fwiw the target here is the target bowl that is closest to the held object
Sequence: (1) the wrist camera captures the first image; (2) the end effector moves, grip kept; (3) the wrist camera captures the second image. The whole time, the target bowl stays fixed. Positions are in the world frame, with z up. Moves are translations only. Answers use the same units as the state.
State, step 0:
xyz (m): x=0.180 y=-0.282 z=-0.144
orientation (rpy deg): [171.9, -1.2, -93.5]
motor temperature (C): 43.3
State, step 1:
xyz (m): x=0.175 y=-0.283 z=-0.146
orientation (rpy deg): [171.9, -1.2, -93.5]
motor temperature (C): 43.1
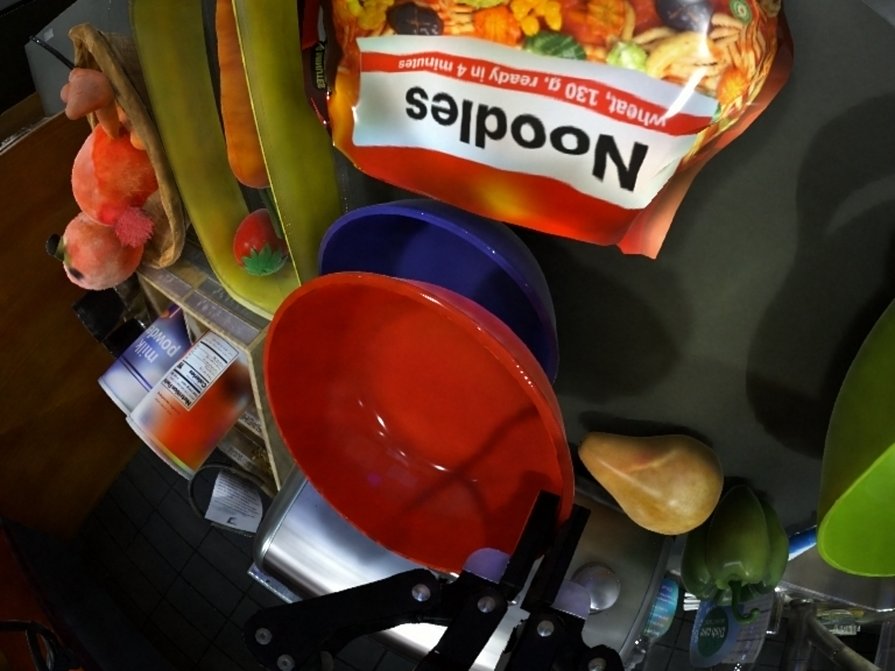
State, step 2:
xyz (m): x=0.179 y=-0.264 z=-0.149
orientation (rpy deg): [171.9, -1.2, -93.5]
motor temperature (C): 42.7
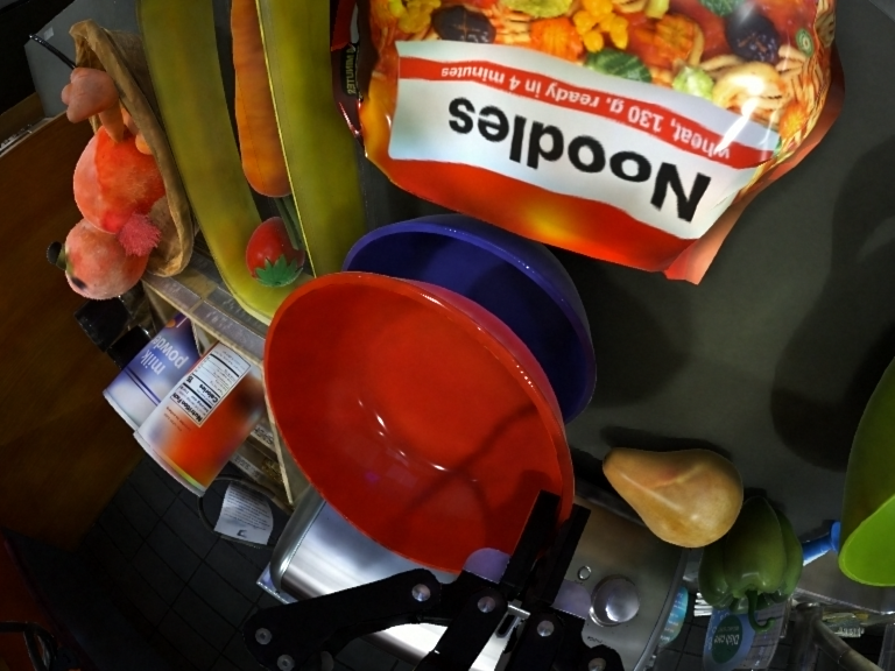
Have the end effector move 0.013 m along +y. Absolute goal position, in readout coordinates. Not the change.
x=0.179 y=-0.251 z=-0.149
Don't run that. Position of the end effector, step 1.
x=0.175 y=-0.283 z=-0.146
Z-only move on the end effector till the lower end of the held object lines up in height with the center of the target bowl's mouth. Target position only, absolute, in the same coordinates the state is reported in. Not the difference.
x=0.179 y=-0.264 z=-0.172
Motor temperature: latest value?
42.7 C
